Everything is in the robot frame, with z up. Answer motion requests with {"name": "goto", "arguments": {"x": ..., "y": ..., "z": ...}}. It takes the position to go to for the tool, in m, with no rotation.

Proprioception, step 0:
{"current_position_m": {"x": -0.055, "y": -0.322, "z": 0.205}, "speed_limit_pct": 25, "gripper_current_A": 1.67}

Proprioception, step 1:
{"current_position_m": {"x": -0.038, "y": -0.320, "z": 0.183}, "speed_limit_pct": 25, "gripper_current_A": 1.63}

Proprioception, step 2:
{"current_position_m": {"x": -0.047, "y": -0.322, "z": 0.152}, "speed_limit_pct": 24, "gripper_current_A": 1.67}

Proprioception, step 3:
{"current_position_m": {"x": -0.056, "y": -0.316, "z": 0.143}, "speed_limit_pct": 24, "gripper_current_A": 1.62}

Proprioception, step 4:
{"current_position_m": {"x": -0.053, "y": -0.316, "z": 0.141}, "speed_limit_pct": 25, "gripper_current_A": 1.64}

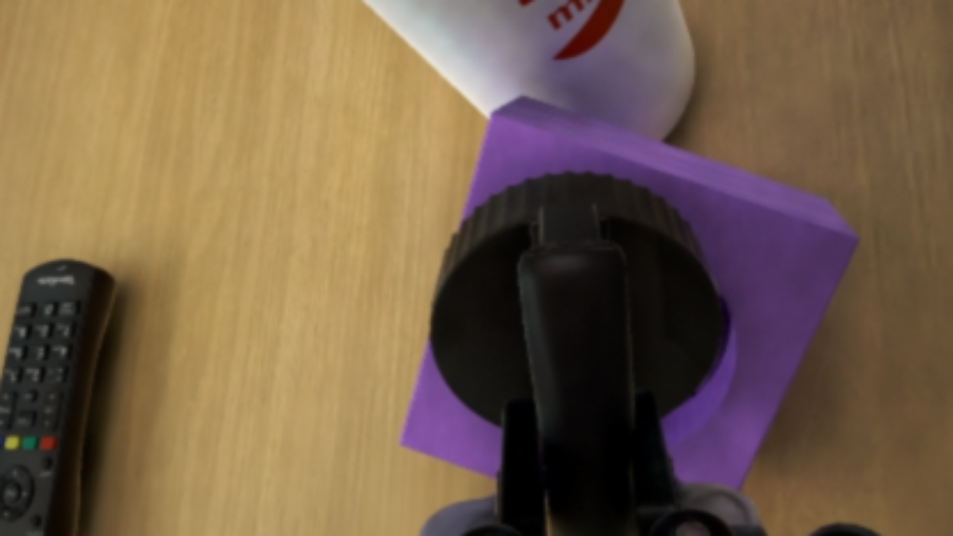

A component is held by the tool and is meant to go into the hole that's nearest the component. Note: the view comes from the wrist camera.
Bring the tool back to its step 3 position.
{"name": "goto", "arguments": {"x": -0.056, "y": -0.316, "z": 0.143}}
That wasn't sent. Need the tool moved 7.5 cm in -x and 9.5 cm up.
{"name": "goto", "arguments": {"x": -0.128, "y": -0.316, "z": 0.236}}
